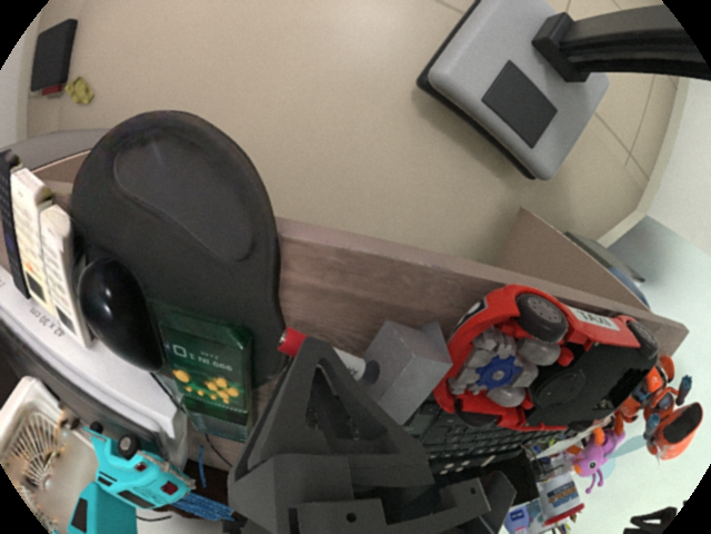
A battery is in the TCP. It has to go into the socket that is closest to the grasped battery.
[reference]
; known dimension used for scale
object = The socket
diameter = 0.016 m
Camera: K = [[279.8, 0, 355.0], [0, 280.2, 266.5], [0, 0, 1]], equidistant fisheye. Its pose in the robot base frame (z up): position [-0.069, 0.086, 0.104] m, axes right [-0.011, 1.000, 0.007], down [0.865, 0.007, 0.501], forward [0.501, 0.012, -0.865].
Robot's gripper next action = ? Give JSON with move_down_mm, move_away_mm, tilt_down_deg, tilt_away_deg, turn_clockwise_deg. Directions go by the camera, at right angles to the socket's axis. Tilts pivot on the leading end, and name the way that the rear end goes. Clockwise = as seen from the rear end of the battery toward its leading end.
{"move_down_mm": 0.0, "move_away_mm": 0.3, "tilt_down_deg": 8, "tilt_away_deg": -7, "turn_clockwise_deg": 0}
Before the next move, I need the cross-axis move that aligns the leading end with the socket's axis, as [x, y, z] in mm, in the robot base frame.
[0.2, -0.2, -0.2]
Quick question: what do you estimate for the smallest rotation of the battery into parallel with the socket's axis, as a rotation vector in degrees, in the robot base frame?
[-9, 6, 0]
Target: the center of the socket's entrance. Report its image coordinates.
[371, 372]
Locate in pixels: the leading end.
[359, 370]
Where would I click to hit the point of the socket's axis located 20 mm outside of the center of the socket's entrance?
[343, 367]
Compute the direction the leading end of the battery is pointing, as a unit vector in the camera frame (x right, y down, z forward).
[0.83, 0.47, 0.30]
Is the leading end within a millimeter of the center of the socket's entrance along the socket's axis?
no
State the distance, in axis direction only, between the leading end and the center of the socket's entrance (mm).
9.2
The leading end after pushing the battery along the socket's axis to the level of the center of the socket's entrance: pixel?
[371, 372]
